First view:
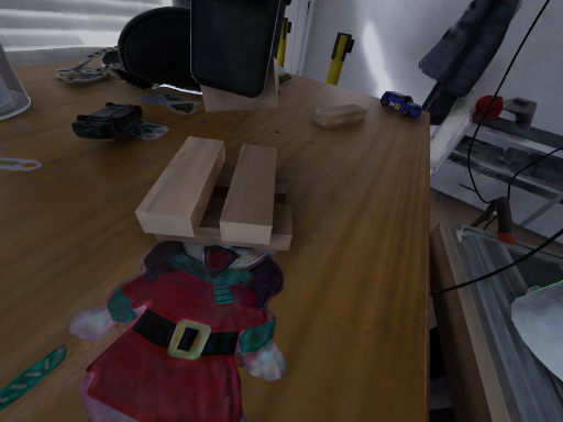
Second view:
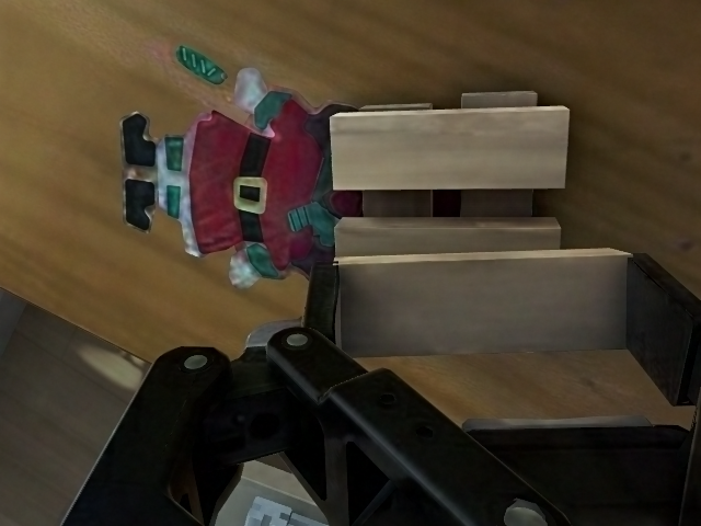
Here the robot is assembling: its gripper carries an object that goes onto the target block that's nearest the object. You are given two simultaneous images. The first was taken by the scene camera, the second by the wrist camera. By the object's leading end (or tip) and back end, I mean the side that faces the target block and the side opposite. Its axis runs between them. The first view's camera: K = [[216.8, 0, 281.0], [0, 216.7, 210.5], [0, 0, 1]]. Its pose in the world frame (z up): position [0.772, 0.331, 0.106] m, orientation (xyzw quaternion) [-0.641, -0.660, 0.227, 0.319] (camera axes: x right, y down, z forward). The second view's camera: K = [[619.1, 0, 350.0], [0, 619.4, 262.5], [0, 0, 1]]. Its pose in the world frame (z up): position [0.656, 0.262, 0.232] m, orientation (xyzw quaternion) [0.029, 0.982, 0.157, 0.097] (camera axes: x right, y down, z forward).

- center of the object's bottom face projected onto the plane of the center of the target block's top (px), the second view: (472, 253)
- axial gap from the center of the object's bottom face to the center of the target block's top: 40.1 mm
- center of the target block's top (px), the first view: (254, 176)

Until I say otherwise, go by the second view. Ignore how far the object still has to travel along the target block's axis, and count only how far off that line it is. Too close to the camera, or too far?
Too close.

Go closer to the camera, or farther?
Farther.
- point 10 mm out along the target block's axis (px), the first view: (255, 161)

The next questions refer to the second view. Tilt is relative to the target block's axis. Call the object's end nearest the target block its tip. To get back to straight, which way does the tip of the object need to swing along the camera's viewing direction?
Toward the camera

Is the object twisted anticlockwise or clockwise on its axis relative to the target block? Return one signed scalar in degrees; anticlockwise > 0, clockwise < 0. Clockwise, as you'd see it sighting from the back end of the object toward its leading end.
0.4
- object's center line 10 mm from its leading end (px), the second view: (479, 303)

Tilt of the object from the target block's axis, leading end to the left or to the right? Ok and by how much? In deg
left, 9.8°
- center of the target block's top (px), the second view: (443, 262)
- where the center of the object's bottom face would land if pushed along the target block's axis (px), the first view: (250, 166)
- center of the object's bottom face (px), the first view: (253, 97)
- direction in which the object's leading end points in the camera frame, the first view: [0.05, 0.83, 0.56]
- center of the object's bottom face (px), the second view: (472, 296)
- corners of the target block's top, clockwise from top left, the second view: (333, 226), (562, 227), (557, 299), (336, 294)
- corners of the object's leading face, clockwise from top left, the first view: (205, 112), (240, 91), (279, 88), (276, 108)
